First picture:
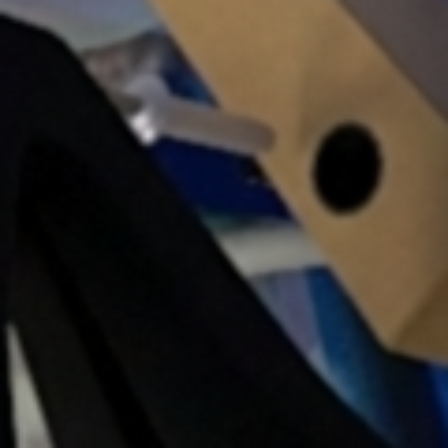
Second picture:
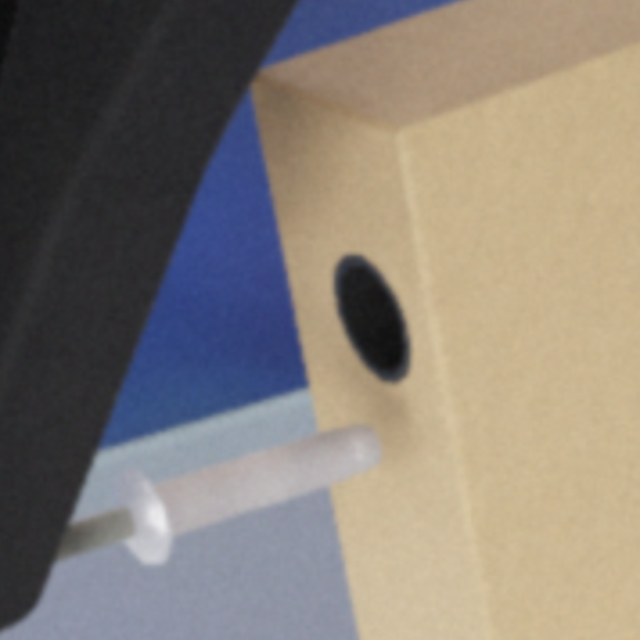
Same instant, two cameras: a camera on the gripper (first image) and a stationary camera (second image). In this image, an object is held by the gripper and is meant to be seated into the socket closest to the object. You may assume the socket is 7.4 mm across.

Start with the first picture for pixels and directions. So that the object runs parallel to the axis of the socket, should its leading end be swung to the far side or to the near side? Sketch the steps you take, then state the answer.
Leading end at (268, 140)
10 mm back along its center line: (200, 122)
If it were straight, that would be at (196, 113)
The difference has a component of 5.7 px to the near side
At about 7.38 px/mm, that's 5.7 / 7.38 = 0.8 mm
Its back end leans asin(0.8 / 10) = 5° that way, so its leading end points to the far side
Answer: Near side

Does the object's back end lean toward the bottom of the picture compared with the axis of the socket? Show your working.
Leading end at (268, 140)
10 mm back along its center line: (200, 122)
If it were straight, that would be at (196, 113)
The difference has a component of 8.1 px toward the bottom of the picture
At about 11.01 px/mm, that's 8.1 / 11.01 = 0.7 mm
Its back end leans asin(0.7 / 10) = 4° that way, so its leading end points toward the top of the picture
Answer: Yes

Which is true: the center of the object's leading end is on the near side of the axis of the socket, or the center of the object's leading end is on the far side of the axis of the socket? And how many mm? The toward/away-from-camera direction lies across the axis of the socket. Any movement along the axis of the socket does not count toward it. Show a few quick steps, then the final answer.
The first picture: leading end at (268, 140), socket at (346, 168)
The second picture: leading end at (376, 442), socket at (372, 319)
Let g be the gap along the axis, d the offset away from the first picture's camera, and s the offset downward in the first picture
s ≈ 0.1 mm
In the first picture it looks 7.7 mm out along the axis: 0.66 g + 0.75 d = 7.7
In the second picture it looks 2.7 mm out along the axis: 0.89 g - 0.01 d - 0.45 s = 2.7
Solving: g = 3.2 mm, d = 7.5 mm
Answer: 7.5 mm to the far side

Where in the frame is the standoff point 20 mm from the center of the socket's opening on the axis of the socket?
(197, 111)

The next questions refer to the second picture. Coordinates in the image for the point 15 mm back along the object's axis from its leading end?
(176, 505)

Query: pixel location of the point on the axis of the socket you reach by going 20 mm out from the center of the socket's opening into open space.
(102, 426)

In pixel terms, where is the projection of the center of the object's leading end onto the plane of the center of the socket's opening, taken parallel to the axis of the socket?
(418, 425)

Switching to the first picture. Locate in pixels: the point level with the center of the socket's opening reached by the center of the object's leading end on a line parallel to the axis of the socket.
(290, 148)

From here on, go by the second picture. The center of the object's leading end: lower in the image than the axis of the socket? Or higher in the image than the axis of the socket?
Lower

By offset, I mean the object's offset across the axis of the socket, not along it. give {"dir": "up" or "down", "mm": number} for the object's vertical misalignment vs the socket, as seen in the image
{"dir": "down", "mm": 7.4}
